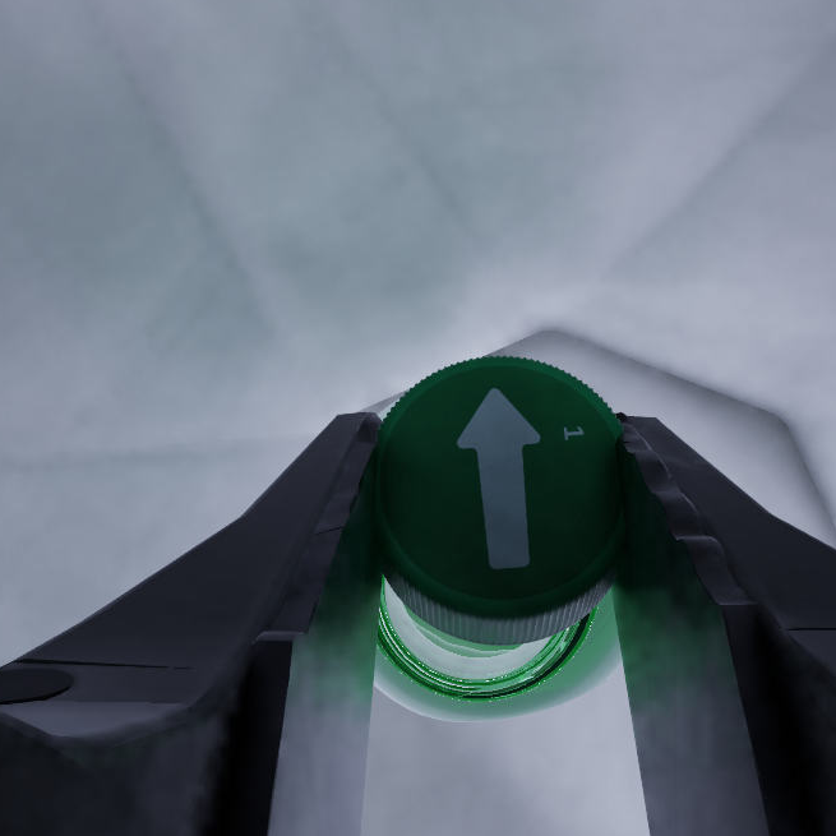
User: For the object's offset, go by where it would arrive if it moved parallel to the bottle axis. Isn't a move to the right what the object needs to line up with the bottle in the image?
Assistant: No
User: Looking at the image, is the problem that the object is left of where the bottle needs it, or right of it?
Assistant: It's right of it.
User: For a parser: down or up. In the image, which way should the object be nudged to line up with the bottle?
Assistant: down
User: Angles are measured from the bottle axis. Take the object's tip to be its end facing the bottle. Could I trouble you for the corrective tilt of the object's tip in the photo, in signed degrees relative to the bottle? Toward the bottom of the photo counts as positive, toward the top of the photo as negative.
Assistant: -20°
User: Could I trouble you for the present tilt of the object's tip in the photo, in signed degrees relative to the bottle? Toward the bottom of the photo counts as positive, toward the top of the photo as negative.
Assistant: +20°
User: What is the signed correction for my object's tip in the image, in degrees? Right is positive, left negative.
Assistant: 2°
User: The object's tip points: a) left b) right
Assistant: a
